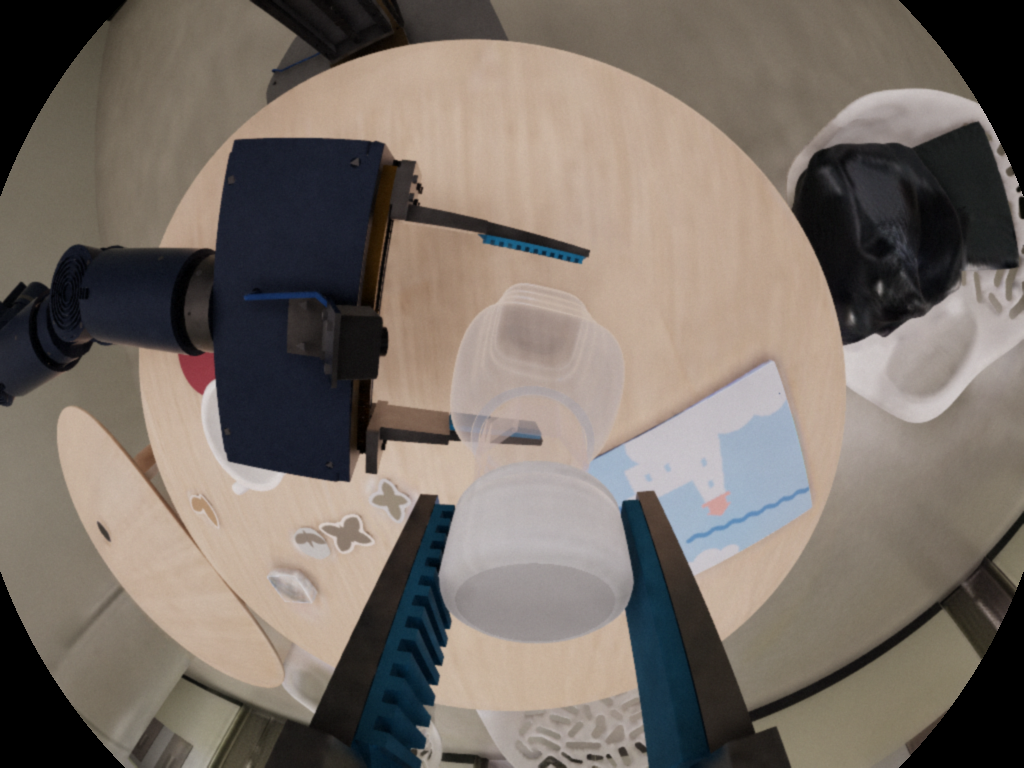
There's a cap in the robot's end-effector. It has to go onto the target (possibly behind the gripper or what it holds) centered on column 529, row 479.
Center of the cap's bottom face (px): (537, 517)
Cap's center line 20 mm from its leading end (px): (535, 600)
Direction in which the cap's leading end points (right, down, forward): [0.06, -0.43, 0.90]
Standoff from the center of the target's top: 11.7 mm
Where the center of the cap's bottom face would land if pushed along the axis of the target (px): (538, 485)
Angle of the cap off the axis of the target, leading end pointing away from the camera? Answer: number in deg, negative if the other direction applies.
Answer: -7.3
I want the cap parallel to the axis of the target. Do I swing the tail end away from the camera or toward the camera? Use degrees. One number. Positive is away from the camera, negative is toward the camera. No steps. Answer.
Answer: -7.3
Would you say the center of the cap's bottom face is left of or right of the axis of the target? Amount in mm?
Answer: Right, 2.0 mm
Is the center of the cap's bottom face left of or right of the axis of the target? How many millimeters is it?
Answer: Right, 2.0 mm
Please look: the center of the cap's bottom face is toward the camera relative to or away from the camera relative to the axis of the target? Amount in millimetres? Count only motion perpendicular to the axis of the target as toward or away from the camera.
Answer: Away, 1.5 mm
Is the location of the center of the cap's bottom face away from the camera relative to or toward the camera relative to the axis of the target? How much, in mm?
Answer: Away, 1.5 mm
